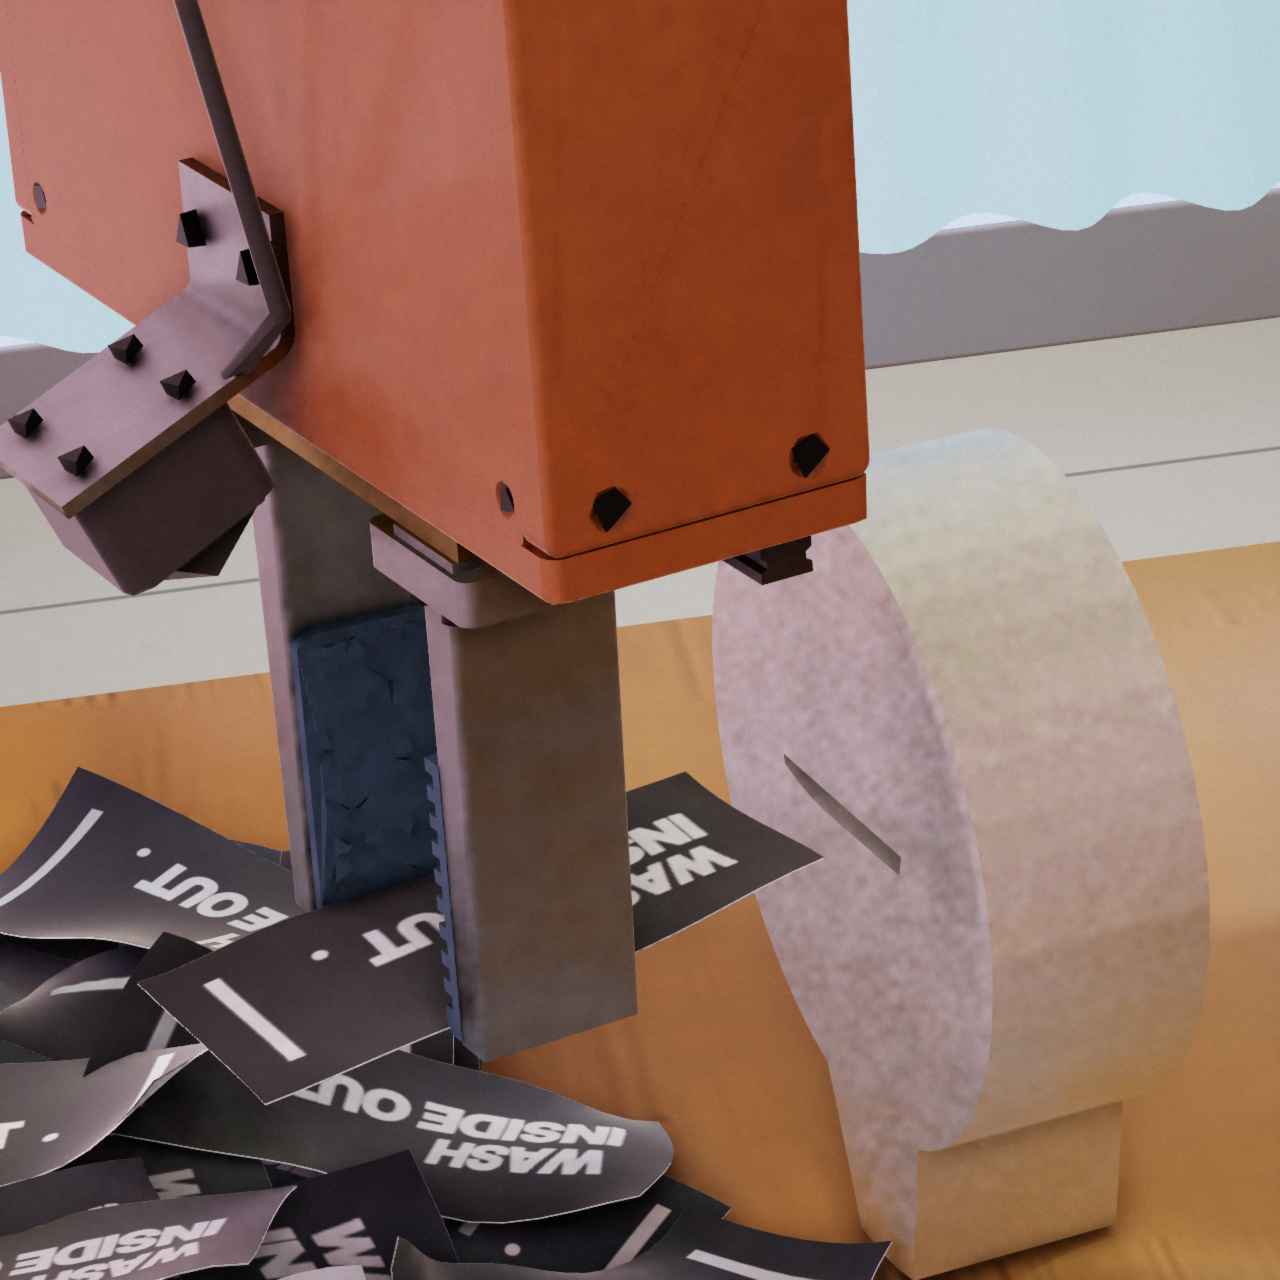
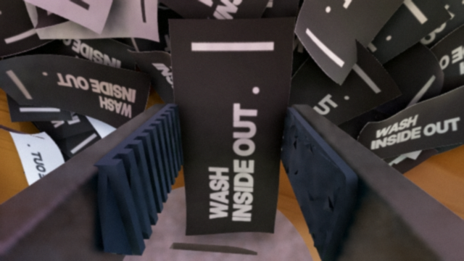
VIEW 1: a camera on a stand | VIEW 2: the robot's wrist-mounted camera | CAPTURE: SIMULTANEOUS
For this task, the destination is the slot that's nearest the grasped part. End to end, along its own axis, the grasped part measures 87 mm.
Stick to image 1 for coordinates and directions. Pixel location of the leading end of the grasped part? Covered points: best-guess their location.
(759, 817)
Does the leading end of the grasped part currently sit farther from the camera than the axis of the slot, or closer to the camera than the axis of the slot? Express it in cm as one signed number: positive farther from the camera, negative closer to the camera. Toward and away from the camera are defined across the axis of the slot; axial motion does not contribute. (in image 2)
0.09
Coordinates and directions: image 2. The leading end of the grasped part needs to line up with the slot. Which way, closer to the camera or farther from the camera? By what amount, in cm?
0.09 cm closer
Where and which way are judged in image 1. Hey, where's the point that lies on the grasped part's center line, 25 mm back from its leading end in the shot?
(603, 880)
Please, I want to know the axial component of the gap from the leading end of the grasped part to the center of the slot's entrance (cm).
0.99
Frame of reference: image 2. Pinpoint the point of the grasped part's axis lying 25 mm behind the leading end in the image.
(230, 186)
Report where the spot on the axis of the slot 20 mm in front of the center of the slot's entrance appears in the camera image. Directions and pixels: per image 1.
(708, 849)
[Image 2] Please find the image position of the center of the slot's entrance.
(214, 248)
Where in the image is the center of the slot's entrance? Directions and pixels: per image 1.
(841, 815)
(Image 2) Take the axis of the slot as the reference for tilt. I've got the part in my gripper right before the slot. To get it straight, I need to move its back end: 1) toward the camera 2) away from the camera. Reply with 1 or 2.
1
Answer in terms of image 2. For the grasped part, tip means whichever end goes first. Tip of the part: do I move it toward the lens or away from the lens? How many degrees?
Away from the lens, 4°
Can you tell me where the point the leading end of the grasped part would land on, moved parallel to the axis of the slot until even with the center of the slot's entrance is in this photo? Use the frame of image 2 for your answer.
(227, 249)
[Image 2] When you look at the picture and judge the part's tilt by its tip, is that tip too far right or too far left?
The tip is too far right.
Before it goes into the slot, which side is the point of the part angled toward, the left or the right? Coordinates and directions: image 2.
It's angled toward the right.
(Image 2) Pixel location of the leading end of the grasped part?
(230, 234)
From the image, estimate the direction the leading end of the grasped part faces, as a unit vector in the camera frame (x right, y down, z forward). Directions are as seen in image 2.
[0.00, 0.95, 0.31]
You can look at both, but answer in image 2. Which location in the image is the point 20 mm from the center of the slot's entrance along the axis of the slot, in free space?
(219, 216)
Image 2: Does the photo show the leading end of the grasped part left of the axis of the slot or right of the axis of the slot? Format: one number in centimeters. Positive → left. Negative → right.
-0.61
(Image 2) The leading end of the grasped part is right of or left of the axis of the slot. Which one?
right
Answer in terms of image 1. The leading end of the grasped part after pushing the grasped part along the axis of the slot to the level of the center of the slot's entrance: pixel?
(824, 801)
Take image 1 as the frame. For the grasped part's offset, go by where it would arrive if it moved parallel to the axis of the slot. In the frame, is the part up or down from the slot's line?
It's up from the line in the frame.
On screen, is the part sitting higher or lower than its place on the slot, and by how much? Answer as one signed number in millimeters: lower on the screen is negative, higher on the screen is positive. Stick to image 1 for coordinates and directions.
+2.5 mm
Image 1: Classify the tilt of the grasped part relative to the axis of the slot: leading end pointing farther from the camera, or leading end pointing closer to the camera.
farther
